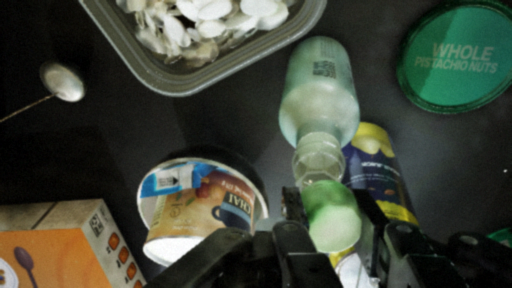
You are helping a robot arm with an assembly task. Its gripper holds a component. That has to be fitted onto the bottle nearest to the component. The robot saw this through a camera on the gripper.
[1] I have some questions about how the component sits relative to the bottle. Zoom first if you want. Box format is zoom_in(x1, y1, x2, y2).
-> zoom_in(280, 150, 400, 270)
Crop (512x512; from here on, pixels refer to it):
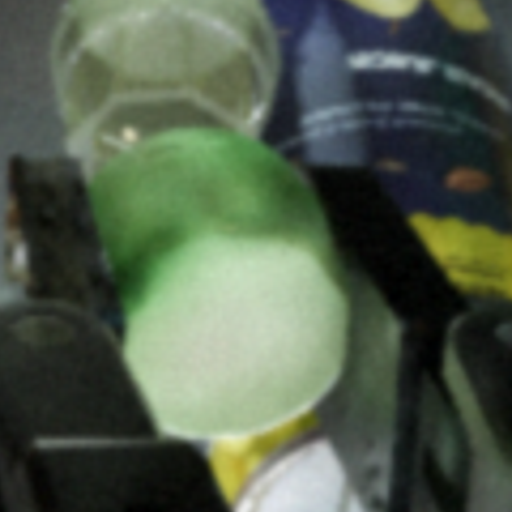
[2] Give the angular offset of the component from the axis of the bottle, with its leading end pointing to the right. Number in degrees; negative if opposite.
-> -9.4
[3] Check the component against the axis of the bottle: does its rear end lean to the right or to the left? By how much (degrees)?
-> 9.4° right
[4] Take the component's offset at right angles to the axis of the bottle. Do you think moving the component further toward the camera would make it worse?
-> No
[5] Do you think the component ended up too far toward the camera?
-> No
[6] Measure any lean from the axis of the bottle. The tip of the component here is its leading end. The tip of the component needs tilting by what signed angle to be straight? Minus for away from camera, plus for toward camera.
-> +8.5°
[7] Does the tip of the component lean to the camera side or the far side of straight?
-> It leans to the far side, by 8.5°.
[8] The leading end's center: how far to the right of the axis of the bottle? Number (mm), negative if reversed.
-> 2.8
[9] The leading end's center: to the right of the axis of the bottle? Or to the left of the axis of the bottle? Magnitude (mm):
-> 2.8 mm right
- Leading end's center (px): x=191, y=234
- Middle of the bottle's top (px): x=163, y=165
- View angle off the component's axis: 33.5°
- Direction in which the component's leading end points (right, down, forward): [-0.01, -0.39, 0.92]
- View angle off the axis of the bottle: 38.3°
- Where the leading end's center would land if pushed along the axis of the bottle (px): x=190, y=201
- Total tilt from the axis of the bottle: 12.7°
